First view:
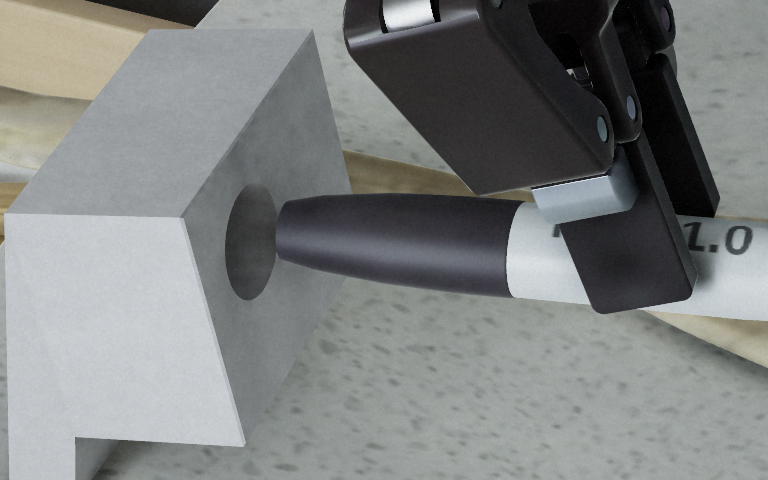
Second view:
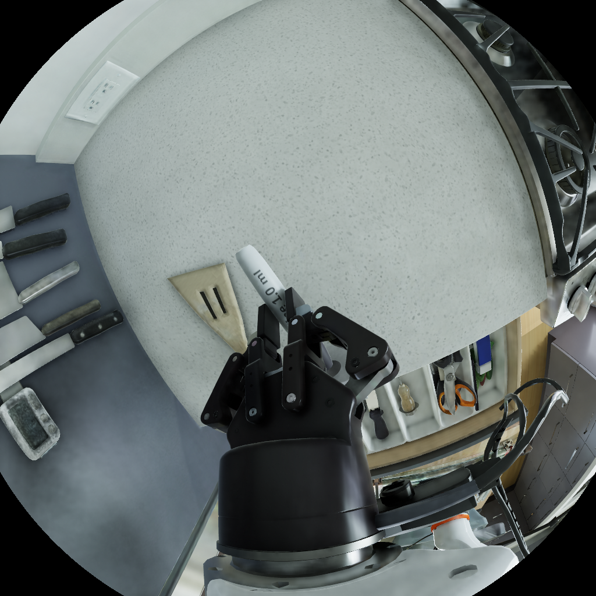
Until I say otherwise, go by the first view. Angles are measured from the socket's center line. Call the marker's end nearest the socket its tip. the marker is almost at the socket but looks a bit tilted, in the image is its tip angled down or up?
its tip is angled up.

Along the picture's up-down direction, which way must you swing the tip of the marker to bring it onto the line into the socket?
Downward

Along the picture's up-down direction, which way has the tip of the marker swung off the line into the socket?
Upward

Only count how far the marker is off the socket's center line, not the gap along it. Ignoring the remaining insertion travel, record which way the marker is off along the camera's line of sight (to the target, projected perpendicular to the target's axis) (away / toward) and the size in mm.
Toward, 3.5 mm

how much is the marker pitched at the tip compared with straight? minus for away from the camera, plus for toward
+6°

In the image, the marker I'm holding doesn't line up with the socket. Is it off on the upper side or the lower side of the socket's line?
upper
